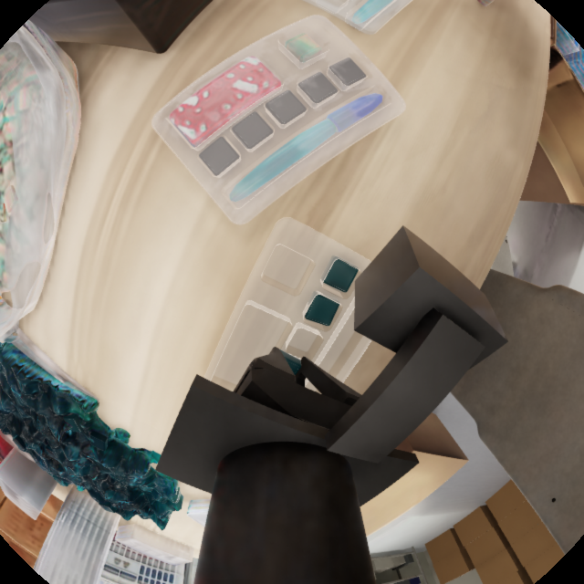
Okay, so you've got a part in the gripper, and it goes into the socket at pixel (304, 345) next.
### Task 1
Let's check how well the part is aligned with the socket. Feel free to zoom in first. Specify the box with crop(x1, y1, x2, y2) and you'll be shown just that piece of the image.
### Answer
crop(230, 300, 360, 430)
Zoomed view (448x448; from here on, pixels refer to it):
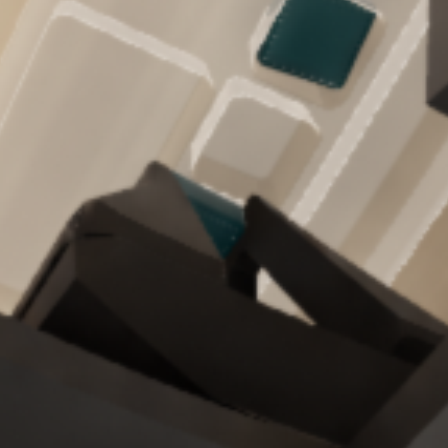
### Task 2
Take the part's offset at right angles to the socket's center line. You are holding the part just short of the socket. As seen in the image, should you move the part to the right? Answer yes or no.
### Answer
Yes
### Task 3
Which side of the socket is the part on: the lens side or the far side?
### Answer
the far side
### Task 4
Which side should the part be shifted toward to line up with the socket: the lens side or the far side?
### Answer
the lens side
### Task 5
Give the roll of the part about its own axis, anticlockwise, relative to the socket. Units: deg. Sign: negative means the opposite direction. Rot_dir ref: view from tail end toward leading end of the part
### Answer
-3
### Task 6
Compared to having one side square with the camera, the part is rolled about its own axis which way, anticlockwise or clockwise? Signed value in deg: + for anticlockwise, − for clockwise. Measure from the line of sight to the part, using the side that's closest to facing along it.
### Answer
-27
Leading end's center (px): (182, 219)
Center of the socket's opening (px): (255, 155)
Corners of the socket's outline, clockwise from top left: (235, 90), (326, 130), (274, 215), (184, 179)
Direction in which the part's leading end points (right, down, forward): [0.00, -0.29, 0.96]
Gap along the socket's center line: 0.0036 m
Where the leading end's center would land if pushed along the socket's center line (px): (181, 210)
